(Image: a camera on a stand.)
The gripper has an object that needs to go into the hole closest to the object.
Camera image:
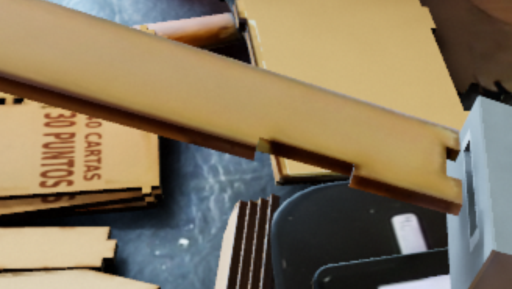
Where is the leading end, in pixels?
(458, 170)
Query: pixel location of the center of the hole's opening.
(470, 186)
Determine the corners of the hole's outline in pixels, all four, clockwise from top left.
(469, 138), (477, 227), (470, 239), (463, 150)
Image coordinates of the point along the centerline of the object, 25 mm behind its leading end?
(329, 132)
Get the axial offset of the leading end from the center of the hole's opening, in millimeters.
4
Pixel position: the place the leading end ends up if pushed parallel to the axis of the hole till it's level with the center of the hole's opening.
(476, 175)
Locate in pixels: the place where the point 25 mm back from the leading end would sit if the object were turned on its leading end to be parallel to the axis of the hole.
(330, 134)
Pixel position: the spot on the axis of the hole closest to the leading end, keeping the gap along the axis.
(452, 181)
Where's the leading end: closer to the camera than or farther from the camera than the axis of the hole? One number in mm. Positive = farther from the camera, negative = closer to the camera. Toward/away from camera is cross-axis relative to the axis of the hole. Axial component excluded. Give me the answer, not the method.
-2
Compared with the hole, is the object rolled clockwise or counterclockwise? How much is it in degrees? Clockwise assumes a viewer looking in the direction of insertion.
6 degrees counterclockwise
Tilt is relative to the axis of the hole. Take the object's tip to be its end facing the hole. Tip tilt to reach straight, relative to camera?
4° away from the camera.
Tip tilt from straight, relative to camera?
4° toward the camera.
